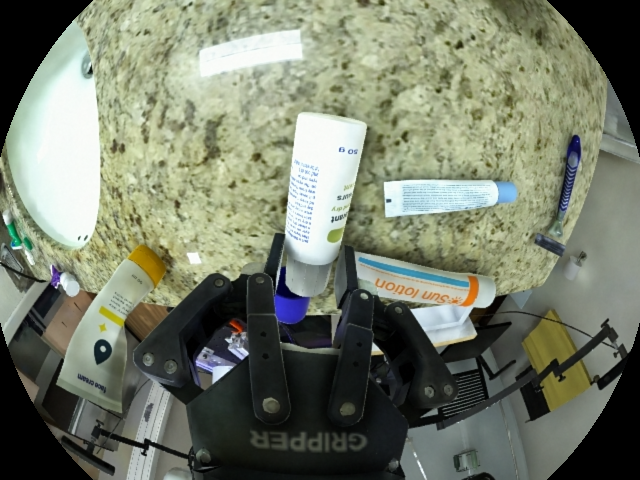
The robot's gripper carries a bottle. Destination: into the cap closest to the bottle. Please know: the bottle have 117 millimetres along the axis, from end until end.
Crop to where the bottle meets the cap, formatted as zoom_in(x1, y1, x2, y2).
zoom_in(180, 130, 430, 380)
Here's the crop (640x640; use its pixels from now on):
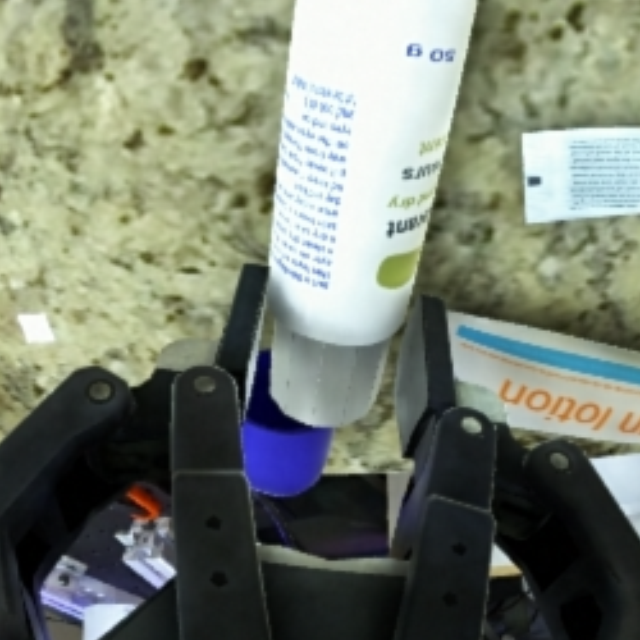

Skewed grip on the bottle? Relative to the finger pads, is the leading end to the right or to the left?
right

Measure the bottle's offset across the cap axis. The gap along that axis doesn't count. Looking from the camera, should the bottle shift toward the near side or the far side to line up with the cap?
Far side

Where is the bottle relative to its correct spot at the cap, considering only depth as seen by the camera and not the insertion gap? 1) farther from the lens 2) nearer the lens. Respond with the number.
2

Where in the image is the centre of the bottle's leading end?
(323, 386)

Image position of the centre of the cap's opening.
(284, 388)

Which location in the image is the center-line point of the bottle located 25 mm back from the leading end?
(333, 323)

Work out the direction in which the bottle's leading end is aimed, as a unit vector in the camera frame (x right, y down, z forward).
[-0.15, 0.80, 0.58]

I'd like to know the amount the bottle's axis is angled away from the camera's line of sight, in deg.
44

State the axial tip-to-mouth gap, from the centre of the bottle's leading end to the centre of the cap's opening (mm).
7.2

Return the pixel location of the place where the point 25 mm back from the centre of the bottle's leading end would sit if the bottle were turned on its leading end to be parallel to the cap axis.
(334, 321)

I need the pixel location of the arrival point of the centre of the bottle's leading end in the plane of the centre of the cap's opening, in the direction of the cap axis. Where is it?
(320, 402)
